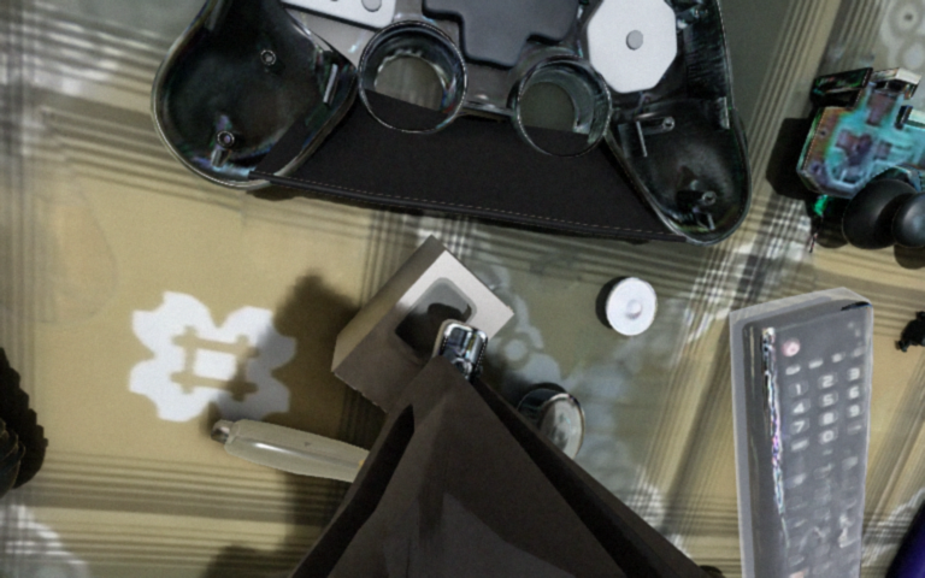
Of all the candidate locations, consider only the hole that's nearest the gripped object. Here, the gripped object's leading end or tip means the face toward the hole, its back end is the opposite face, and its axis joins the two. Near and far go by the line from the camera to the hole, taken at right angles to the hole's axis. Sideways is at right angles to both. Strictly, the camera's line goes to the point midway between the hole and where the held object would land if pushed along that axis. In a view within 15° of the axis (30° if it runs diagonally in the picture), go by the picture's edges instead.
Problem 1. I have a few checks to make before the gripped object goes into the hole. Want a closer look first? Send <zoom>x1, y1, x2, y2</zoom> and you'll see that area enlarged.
<zoom>350, 250, 540, 440</zoom>
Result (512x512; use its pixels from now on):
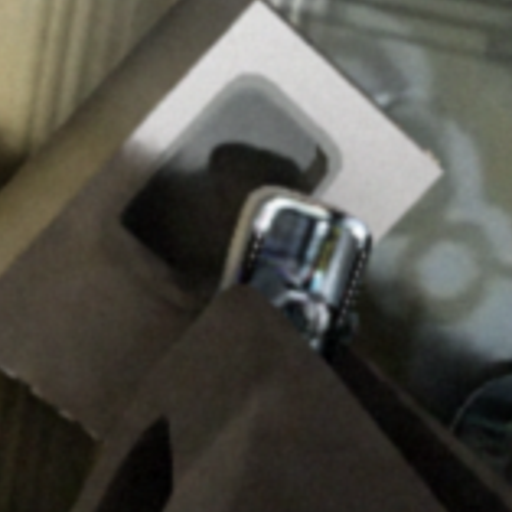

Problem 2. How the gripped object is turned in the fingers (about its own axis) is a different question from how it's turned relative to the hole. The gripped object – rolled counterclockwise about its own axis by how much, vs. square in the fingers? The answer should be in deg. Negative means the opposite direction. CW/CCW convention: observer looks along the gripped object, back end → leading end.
+16

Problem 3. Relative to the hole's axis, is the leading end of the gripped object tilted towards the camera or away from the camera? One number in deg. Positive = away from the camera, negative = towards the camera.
+3

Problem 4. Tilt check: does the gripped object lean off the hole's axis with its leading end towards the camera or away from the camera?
away

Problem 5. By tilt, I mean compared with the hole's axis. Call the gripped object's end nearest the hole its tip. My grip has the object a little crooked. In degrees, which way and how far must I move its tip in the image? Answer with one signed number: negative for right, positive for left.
-8°

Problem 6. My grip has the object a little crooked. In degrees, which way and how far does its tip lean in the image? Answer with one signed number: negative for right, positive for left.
8°

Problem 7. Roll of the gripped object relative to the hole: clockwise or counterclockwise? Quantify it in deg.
23° counterclockwise

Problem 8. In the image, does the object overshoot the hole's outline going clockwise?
No.

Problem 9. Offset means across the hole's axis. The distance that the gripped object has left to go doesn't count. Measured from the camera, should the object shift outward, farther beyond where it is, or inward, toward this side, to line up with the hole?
Inward

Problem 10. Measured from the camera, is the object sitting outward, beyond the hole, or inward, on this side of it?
Outward

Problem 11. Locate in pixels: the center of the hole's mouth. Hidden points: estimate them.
x=225, y=196

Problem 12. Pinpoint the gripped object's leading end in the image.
x=272, y=294

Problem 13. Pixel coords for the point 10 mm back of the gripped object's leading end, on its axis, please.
x=307, y=329

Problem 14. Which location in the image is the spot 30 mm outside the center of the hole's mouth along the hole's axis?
x=274, y=312

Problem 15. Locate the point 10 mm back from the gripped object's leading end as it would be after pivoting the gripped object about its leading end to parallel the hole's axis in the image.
x=293, y=343

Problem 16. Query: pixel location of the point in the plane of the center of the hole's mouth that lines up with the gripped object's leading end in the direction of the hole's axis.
x=234, y=209
